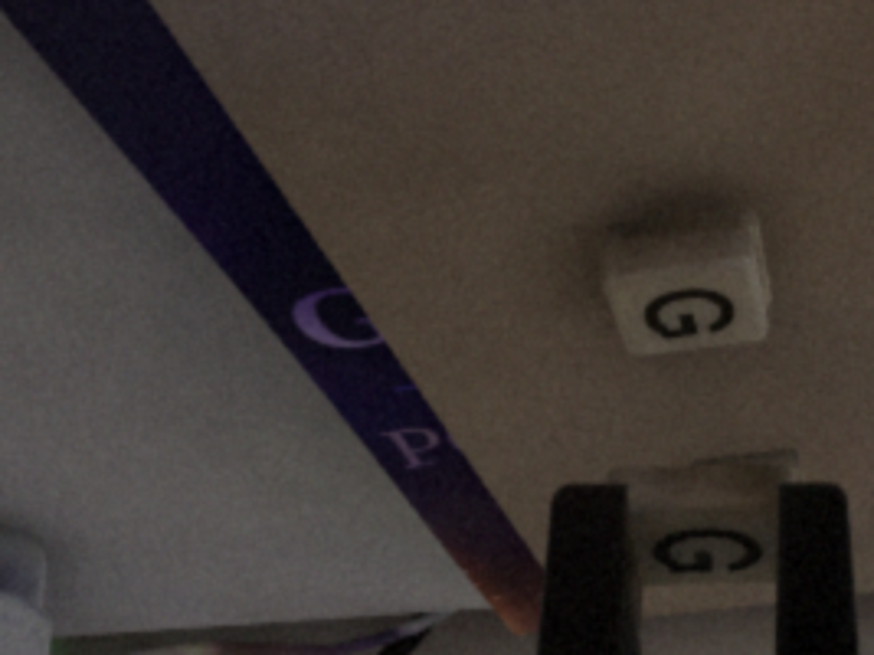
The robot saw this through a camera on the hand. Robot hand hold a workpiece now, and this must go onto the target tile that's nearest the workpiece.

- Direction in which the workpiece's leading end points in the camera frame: [0.00, -0.82, 0.57]
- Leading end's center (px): (703, 508)
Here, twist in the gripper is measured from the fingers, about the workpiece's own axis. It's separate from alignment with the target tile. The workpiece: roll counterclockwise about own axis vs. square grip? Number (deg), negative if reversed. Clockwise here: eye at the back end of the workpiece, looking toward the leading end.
0
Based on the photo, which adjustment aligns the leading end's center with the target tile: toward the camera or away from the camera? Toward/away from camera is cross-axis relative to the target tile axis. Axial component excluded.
Away
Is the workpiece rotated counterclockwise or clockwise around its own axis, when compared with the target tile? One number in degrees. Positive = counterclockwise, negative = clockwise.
-6
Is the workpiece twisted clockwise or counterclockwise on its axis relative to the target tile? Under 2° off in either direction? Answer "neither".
Clockwise
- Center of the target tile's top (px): (687, 311)
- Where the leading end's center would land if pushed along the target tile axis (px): (688, 265)
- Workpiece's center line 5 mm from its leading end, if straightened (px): (705, 550)
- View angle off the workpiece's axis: 63°
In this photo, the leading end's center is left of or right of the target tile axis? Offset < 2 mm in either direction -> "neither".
neither
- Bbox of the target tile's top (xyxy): [597, 257, 770, 360]
